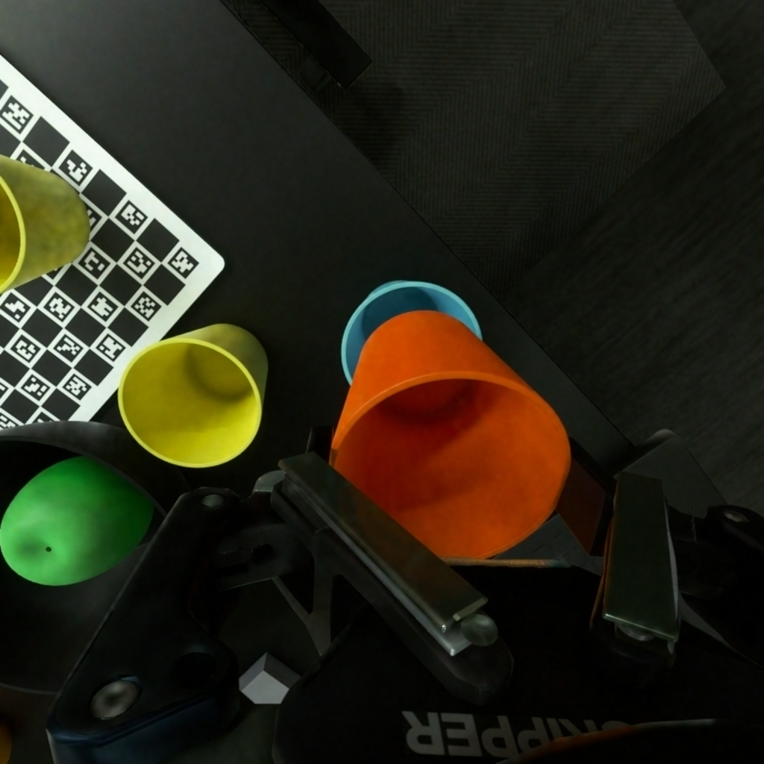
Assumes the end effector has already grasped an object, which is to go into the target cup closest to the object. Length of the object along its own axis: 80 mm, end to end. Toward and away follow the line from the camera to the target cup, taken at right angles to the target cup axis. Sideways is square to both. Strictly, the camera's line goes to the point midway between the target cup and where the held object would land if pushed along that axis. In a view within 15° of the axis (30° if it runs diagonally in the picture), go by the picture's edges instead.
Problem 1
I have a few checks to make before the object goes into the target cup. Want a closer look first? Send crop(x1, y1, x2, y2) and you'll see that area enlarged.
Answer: crop(200, 220, 590, 610)
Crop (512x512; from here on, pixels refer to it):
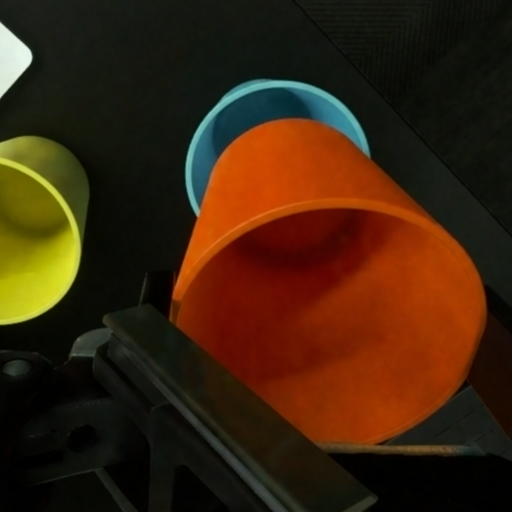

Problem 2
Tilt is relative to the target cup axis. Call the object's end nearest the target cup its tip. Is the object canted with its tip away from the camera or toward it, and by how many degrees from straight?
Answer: Tip toward the camera, 8°

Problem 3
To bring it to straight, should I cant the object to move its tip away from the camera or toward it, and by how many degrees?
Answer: Tip away from the camera, 8°

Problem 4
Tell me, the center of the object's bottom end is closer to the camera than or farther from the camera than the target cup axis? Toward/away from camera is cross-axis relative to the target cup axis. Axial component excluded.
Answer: closer

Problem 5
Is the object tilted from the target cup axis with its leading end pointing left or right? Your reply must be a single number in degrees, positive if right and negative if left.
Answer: +4

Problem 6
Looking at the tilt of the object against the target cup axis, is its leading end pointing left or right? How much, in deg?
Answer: right, 4°
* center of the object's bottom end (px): (289, 194)
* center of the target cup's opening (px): (279, 174)
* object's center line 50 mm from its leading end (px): (308, 272)
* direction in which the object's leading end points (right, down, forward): [-0.04, -0.47, 0.88]
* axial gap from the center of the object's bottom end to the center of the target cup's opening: 40.7 mm
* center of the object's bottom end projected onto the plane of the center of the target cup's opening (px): (277, 164)
